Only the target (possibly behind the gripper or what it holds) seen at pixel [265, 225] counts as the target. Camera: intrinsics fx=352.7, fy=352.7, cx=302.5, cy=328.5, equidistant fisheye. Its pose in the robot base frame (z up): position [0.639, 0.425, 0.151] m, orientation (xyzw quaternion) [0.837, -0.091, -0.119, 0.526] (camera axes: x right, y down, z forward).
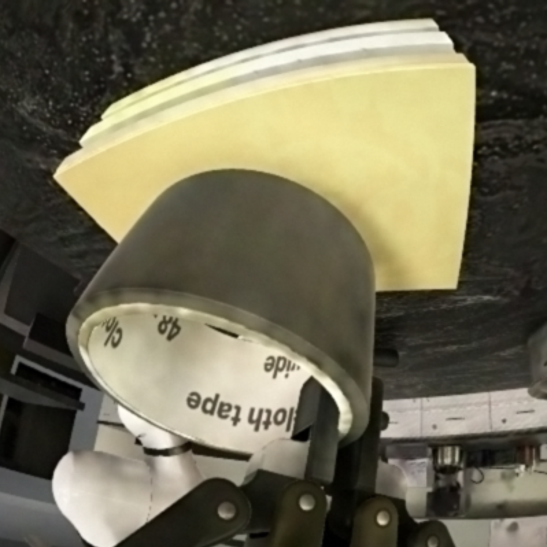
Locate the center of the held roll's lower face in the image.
[250, 281]

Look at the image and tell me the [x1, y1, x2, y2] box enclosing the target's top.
[50, 65, 477, 304]

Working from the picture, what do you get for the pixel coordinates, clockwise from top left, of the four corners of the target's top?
[50, 177], [477, 65], [457, 289], [180, 304]

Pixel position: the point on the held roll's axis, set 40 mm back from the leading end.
[215, 376]

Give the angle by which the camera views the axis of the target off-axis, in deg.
50°

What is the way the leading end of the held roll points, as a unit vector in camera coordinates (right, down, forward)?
[0.16, -0.77, 0.62]

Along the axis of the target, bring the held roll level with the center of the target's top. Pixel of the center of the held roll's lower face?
[262, 225]

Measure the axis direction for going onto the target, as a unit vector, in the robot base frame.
[0.00, 0.00, -1.00]

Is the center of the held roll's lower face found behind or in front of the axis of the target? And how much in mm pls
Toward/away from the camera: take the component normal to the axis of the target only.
Behind, 0.3 mm

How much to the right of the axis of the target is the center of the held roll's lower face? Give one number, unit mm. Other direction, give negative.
-1.0

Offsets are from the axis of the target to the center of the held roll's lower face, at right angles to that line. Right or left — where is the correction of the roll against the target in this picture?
Right

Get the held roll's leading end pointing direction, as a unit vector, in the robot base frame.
[-0.01, -0.24, -0.97]

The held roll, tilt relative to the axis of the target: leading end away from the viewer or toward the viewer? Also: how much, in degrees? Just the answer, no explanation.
Away, 13°

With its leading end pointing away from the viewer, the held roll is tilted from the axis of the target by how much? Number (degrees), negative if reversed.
13

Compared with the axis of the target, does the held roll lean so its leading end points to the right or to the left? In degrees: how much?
Right, 6°

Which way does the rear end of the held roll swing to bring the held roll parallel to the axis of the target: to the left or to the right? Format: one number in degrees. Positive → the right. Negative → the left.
6
